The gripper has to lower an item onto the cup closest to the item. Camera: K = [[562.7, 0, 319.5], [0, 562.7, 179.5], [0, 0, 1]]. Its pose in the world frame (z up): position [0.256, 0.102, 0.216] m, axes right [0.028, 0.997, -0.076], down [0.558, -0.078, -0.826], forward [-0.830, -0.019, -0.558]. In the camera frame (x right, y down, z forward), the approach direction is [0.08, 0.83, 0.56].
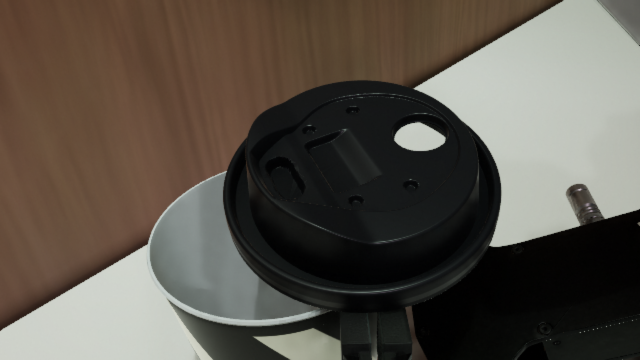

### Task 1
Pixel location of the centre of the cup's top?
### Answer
[273, 226]
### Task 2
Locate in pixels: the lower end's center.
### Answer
[359, 194]
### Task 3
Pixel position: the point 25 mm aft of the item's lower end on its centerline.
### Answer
[358, 139]
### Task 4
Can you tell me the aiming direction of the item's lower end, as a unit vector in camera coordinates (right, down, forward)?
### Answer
[0.07, 0.68, 0.73]
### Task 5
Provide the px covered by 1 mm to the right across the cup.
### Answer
2.9
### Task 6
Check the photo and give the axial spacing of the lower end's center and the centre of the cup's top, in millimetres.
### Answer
11.3 mm
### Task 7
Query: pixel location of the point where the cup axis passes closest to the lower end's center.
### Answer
[269, 199]
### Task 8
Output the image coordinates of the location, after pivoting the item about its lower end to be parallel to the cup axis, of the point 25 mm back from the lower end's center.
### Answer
[356, 129]
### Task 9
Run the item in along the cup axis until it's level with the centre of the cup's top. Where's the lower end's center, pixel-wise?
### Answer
[361, 220]
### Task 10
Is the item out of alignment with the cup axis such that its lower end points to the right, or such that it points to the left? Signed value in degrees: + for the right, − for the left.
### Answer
+0.6
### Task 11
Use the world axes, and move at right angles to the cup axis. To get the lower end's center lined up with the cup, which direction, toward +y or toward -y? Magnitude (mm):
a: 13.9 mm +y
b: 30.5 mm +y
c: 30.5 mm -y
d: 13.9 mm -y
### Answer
c
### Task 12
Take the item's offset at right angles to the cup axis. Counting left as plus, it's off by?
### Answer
-30.5 mm
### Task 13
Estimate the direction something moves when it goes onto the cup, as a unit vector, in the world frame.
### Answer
[0.00, 0.00, -1.00]
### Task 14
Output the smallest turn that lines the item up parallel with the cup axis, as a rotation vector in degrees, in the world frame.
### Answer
[0, -13, 0]
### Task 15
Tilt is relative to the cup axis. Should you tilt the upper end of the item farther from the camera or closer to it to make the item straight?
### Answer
farther
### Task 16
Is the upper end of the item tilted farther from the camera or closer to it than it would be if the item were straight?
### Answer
closer
